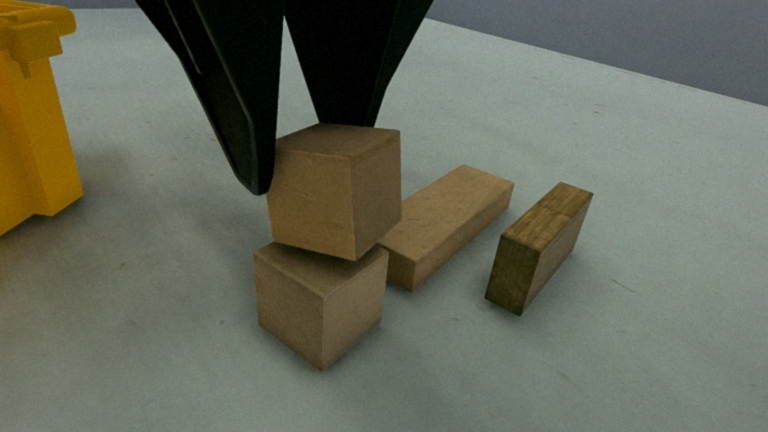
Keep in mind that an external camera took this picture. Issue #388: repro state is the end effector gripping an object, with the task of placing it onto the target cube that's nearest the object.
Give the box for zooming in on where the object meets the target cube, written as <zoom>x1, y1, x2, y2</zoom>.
<zoom>180, 70, 440, 330</zoom>
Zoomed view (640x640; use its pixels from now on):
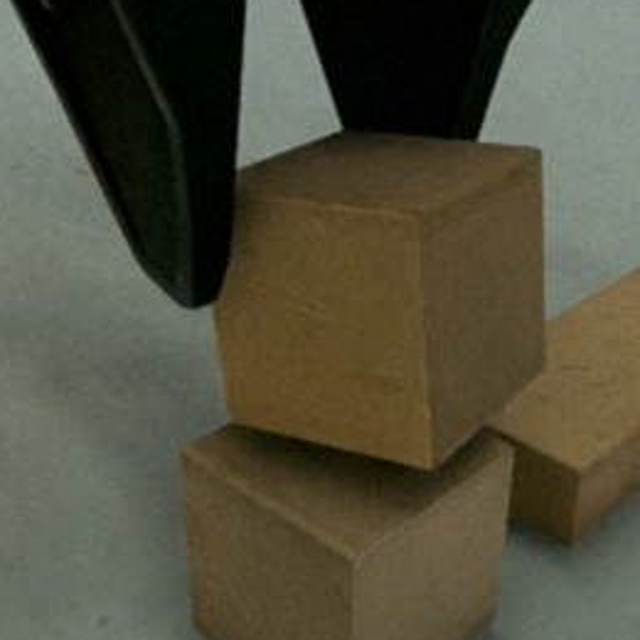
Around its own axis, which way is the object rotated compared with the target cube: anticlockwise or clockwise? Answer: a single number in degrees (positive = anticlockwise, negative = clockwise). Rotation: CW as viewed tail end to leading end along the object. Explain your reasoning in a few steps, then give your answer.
Across its leading end, its midline runs from (298, 376) to (496, 418)
Matched to the target cube, that would run from (311, 369) to (484, 427)
So it's rolled about 10° anticlockwise
Answer: 10
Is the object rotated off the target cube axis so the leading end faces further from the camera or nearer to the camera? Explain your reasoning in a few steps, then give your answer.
If it were straight, the object would be seen about 57° from end-on
It's seen about 64° from end-on
Its tail end leans 64 - 57 = 7° further from the camera, so its leading end points nearer to the camera
Answer: Nearer
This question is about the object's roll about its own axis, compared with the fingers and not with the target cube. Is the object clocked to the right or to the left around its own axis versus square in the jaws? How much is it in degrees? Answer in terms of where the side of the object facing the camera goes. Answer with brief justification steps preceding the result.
Across its leading end, its midline runs from (298, 376) to (496, 418)
Square in the fingers, that would run from (321, 365) to (474, 432)
So it's rolled about 17° to the right
Answer: 17° right
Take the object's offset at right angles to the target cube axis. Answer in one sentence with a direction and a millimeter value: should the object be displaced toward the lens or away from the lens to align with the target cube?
It should be displaced 5.7 mm toward the lens.
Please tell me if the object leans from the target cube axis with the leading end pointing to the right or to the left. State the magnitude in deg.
6° right
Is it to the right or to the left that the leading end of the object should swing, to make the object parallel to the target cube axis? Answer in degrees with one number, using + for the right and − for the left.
-6
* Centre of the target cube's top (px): (351, 445)
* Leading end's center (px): (393, 396)
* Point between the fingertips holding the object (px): (273, 206)
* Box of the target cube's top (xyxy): [174, 356, 520, 561]
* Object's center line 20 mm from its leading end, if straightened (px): (399, 255)
